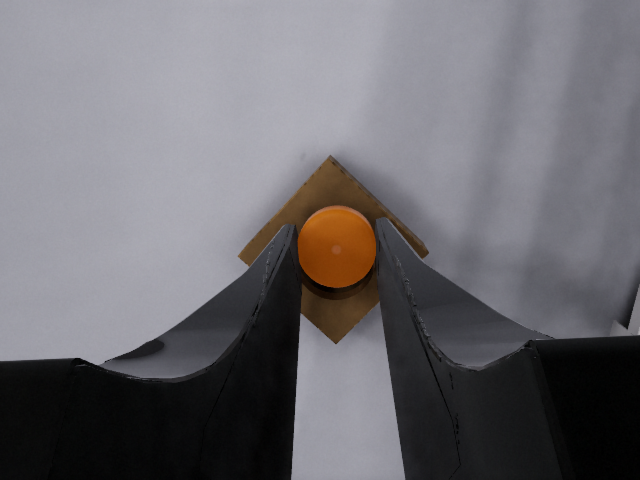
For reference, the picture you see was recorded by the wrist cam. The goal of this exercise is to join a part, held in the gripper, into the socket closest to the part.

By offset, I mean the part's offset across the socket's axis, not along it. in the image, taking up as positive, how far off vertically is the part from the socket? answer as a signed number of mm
+6.6 mm

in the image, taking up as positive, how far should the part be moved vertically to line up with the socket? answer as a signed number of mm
-6.6 mm

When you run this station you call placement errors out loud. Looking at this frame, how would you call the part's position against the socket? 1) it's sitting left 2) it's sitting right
2

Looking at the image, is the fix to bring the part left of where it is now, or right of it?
The fix is to bring it left.

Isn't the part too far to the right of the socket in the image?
Yes

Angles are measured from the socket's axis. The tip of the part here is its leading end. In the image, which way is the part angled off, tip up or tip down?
Tip down

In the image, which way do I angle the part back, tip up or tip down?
Tip up
